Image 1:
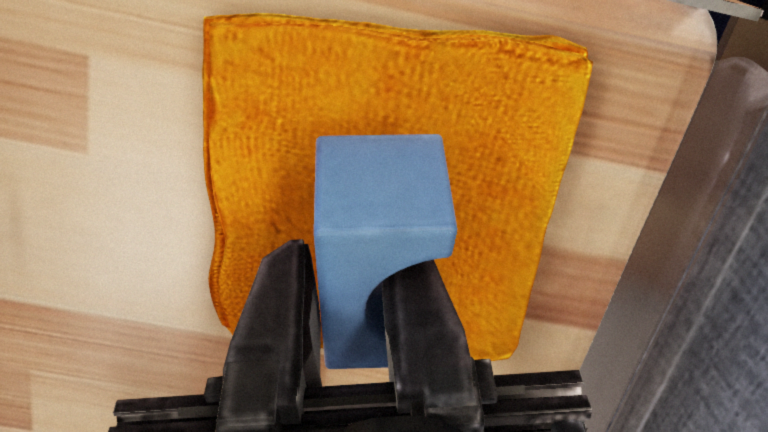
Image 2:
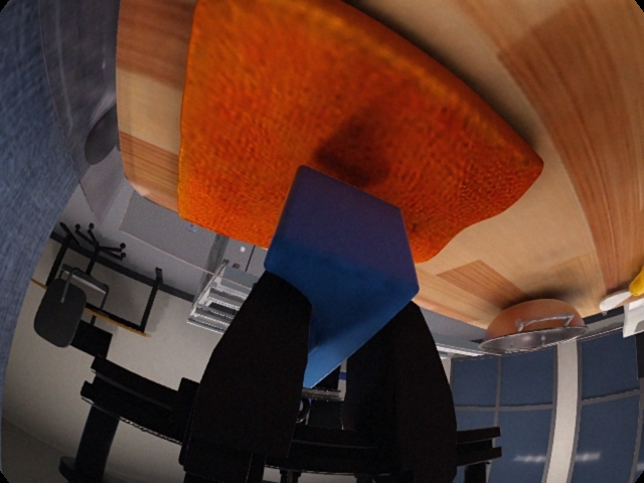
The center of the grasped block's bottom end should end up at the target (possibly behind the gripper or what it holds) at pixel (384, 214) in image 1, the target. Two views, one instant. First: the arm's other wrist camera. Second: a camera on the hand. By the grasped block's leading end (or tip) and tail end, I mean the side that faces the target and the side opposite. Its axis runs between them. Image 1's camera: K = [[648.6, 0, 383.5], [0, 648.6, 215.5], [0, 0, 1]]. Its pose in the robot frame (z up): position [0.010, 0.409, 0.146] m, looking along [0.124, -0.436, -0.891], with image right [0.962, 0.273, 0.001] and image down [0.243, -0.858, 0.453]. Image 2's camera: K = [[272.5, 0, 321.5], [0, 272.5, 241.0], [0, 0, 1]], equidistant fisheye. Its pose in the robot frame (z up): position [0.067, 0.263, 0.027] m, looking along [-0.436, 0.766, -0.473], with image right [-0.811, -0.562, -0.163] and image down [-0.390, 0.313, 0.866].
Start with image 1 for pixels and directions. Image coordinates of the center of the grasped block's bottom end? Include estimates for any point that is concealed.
(376, 215)

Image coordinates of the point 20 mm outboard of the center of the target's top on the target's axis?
(384, 247)

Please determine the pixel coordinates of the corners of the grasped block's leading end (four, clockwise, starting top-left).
(315, 132), (445, 132), (423, 277), (323, 279)

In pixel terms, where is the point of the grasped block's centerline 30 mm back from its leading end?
(382, 311)

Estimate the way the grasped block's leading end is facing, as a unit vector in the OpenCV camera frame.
[-0.05, -0.76, 0.65]

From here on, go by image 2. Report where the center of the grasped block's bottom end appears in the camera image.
(311, 260)

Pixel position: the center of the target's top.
(322, 201)

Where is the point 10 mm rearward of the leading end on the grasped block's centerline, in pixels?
(307, 283)

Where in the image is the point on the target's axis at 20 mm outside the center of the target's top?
(310, 257)

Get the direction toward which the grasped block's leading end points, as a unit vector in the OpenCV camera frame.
[0.08, -0.63, 0.78]

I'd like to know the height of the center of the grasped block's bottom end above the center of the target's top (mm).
17 mm

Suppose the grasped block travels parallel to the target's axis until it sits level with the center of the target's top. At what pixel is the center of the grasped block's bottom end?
(320, 216)

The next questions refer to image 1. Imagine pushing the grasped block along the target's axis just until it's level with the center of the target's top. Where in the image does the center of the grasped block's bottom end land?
(377, 188)

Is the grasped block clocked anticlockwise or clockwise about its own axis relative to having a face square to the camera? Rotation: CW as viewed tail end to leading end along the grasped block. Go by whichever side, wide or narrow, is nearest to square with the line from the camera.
clockwise

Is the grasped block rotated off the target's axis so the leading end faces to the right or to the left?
left

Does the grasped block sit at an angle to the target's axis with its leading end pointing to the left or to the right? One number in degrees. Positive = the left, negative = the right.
3.2

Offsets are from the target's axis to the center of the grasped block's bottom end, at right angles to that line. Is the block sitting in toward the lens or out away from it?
in

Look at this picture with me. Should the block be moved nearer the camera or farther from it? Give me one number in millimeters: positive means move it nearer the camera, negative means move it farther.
-8 mm

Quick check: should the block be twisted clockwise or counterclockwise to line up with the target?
clockwise

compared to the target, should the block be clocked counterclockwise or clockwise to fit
clockwise

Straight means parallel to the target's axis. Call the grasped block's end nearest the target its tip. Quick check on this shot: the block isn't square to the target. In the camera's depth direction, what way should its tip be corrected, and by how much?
Away from the camera, 22.7°

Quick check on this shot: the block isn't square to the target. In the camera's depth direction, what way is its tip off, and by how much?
Toward the camera, 22.7°
